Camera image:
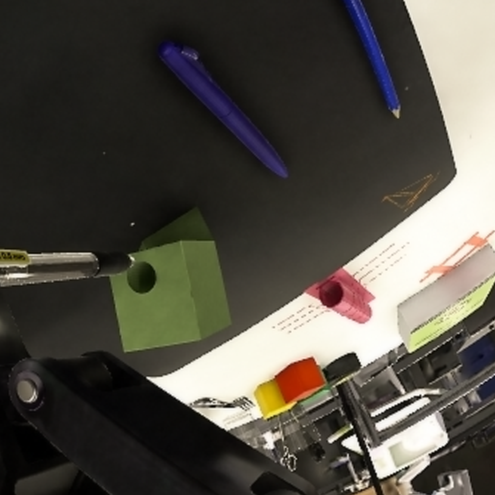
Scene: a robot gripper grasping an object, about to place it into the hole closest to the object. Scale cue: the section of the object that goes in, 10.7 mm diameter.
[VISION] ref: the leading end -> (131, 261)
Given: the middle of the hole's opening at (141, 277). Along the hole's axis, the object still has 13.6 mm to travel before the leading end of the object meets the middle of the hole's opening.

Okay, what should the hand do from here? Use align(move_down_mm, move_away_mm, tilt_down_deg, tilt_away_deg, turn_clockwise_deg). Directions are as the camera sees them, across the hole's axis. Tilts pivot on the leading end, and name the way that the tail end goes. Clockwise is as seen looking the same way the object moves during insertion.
align(7.9, 2.2, 0, 1, 0)
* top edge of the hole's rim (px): (140, 261)
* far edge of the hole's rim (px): (127, 278)
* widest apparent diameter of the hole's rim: 32 px
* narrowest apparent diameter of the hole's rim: 29 px
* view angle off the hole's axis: 25°
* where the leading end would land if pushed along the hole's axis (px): (144, 260)
